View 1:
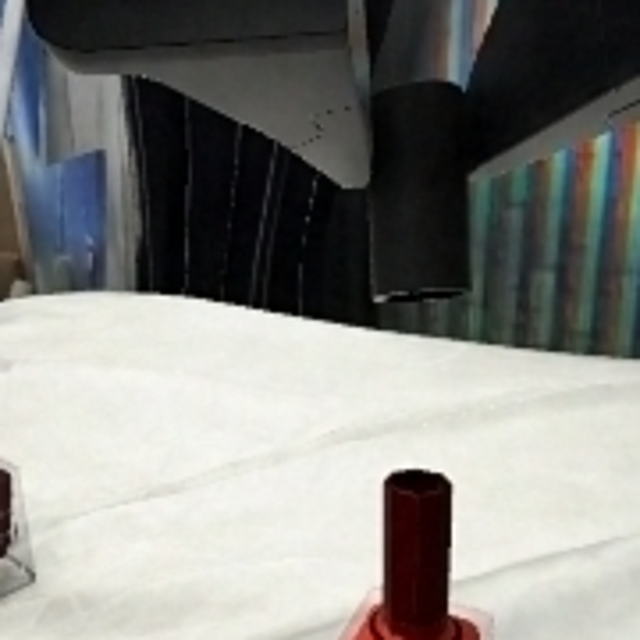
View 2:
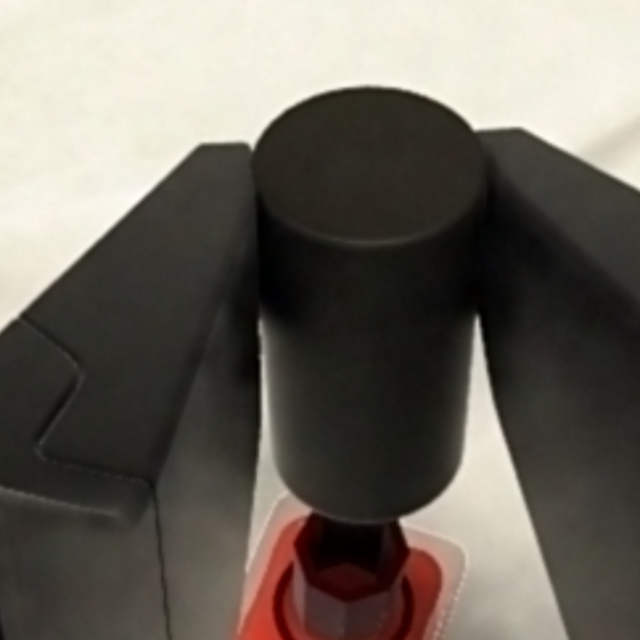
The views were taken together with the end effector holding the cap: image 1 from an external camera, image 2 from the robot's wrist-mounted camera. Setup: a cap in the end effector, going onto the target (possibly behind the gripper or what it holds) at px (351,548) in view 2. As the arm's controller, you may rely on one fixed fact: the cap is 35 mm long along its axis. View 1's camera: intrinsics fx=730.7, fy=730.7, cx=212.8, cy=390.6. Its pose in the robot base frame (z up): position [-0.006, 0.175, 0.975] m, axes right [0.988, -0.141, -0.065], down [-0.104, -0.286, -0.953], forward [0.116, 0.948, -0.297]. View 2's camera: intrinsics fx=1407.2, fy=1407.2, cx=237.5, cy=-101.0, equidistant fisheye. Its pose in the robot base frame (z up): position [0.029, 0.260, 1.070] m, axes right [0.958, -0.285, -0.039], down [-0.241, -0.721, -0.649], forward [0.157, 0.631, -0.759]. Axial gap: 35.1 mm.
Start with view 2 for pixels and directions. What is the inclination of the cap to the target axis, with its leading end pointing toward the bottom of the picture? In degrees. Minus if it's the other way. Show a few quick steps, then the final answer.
Leading end at [367, 445]
30 mm back along its center line: [368, 204]
If it were straight, that would be at [386, 308]
The difference has a component of 112.4 px toward the top of the picture
At about 12.72 px/mm, that's 112.4 / 12.72 = 8.8 mm
Its tail end leans asin(8.8 / 30) = 17° that way, so its leading end points toward the bottom of the picture
Answer: 17

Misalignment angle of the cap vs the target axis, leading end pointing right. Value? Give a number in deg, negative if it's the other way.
1
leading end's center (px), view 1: [421, 296]
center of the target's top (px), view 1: [417, 482]
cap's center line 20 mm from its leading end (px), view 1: [417, 181]
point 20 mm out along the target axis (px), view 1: [419, 380]
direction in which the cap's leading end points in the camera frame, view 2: [0.06, 0.84, 0.53]
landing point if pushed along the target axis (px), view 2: [353, 542]
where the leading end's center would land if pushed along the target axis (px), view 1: [418, 480]

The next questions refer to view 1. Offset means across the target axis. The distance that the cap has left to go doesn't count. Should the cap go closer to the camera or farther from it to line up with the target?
Closer

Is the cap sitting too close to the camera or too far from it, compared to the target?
Too far

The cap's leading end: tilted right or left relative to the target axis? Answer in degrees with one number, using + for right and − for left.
3
